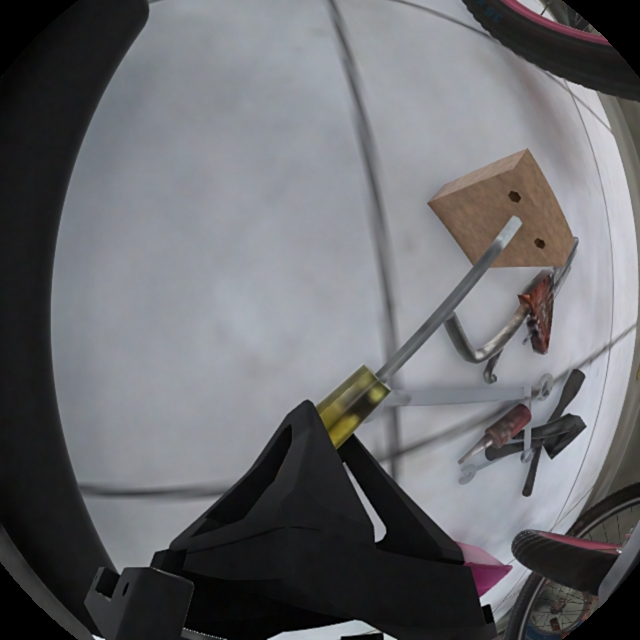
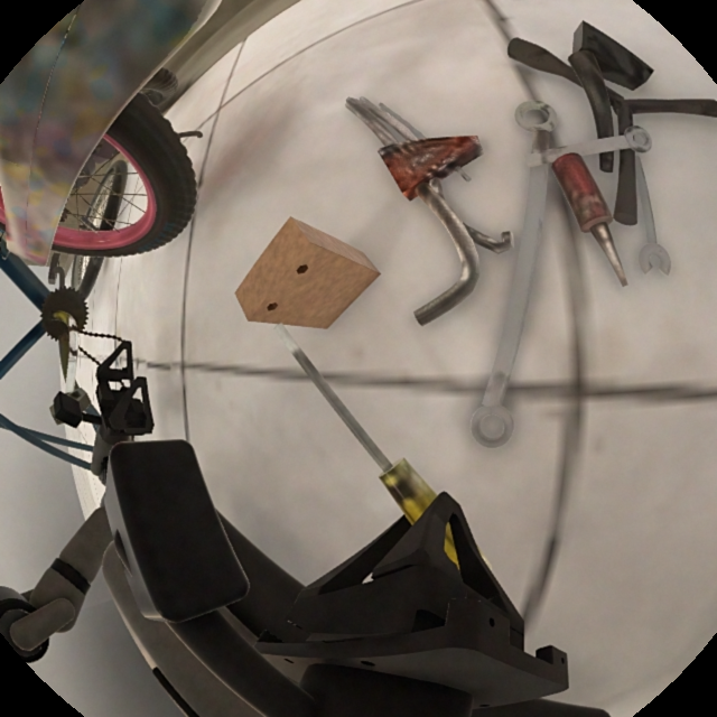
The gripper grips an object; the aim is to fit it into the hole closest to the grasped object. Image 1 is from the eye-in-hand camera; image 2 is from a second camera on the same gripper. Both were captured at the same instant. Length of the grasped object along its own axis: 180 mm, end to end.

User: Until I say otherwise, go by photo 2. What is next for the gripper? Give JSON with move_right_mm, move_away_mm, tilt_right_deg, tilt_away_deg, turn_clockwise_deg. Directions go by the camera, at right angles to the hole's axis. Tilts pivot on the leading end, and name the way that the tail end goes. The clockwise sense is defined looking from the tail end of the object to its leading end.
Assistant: {"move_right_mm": 2.4, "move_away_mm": 8.6, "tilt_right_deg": -5, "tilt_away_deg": -5, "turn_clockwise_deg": 0}
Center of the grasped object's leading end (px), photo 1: (516,220)
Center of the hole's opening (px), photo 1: (514,196)
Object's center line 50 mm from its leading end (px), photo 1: (458,296)
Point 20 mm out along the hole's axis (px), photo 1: (500,218)
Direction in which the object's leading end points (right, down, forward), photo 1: [0.69, -0.72, -0.07]
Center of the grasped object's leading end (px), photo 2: (278,326)
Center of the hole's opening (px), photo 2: (272,306)
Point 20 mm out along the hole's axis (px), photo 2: (285,331)
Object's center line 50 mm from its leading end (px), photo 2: (329,398)
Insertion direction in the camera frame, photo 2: [-0.53, -0.79, 0.32]
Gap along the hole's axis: 19.9 mm
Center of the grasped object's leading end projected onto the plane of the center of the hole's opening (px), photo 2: (264,301)
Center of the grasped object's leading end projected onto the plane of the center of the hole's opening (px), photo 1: (529,198)

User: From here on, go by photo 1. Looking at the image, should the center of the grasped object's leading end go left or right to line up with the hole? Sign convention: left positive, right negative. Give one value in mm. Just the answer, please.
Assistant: +7.2
